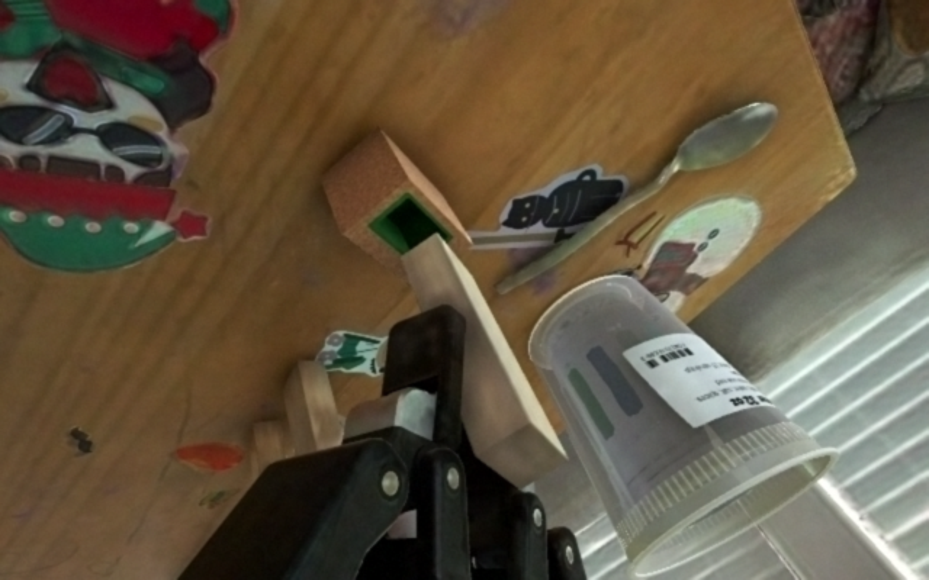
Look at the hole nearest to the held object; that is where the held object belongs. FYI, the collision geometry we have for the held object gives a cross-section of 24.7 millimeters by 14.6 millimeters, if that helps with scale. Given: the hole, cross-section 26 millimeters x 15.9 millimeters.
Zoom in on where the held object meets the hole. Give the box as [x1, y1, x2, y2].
[240, 90, 640, 490]
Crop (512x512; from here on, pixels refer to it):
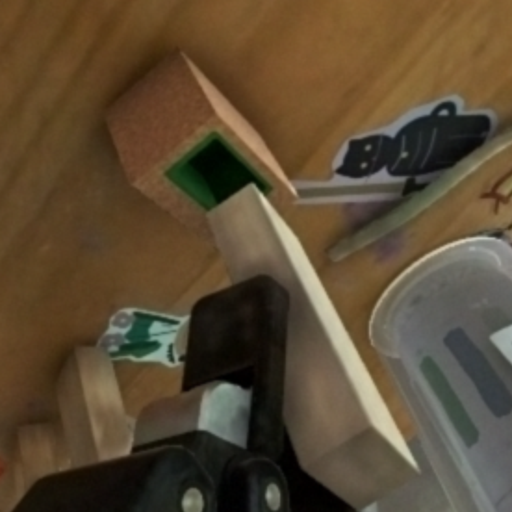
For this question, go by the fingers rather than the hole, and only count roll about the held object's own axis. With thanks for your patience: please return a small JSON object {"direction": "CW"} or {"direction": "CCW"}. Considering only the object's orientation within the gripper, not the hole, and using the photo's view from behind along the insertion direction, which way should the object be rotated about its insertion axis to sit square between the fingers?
{"direction": "CCW"}
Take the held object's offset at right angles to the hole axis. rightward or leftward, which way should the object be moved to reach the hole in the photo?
leftward
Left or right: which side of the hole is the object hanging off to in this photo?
right
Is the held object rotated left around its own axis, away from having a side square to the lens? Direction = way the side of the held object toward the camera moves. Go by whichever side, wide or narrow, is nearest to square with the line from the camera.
yes
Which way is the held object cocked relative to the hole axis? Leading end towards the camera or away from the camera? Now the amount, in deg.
away, 6°
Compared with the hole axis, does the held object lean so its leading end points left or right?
right
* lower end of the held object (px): [252, 226]
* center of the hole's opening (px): [221, 181]
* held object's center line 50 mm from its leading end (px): [317, 367]
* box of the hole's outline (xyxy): [171, 137, 267, 221]
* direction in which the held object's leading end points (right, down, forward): [-0.30, -0.62, 0.73]
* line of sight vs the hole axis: 41°
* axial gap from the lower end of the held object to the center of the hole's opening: 21 mm
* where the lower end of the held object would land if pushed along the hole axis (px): [227, 179]
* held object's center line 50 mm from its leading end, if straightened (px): [333, 375]
